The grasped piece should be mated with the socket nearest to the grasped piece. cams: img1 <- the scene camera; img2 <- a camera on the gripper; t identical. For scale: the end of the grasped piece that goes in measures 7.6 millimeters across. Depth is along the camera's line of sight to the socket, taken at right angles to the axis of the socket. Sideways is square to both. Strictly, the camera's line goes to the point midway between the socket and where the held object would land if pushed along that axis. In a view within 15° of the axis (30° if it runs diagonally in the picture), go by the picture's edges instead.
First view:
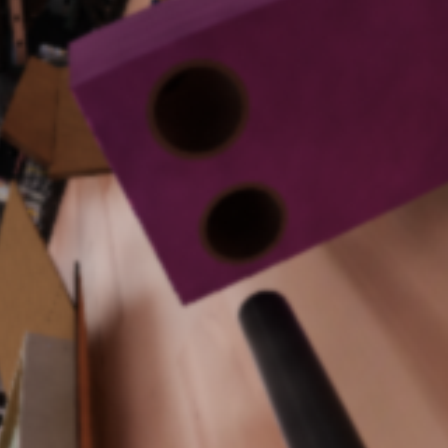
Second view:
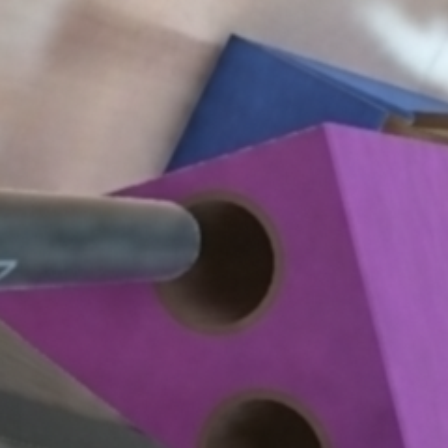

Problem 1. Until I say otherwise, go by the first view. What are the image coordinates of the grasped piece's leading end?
(259, 304)
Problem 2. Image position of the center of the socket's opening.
(244, 225)
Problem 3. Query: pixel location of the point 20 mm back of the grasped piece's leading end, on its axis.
(310, 413)
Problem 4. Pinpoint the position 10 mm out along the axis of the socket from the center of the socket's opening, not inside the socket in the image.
(264, 257)
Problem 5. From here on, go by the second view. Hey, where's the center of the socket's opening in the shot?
(215, 262)
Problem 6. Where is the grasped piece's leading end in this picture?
(171, 240)
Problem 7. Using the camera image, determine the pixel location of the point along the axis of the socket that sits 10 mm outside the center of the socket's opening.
(172, 263)
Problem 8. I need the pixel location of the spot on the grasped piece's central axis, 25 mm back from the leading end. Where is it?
(40, 239)
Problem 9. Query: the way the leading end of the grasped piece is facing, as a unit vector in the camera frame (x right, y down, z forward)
[0.51, -0.01, 0.86]
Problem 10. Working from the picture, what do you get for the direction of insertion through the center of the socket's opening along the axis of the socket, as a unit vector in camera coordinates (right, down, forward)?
[0.53, -0.01, 0.85]
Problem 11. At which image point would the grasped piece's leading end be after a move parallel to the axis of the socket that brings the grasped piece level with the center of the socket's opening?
(246, 241)
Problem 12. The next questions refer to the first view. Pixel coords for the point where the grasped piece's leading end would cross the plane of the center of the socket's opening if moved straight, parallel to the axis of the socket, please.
(224, 240)
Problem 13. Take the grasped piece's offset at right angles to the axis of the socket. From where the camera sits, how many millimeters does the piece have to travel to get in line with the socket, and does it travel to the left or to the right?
4.0 mm, to the right
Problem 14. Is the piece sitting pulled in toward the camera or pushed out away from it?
Pushed out away from the camera, 0.7 mm.
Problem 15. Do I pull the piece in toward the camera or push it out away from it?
Pull it in toward the camera, 0.7 mm.
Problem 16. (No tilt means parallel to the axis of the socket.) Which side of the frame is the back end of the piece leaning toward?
Left
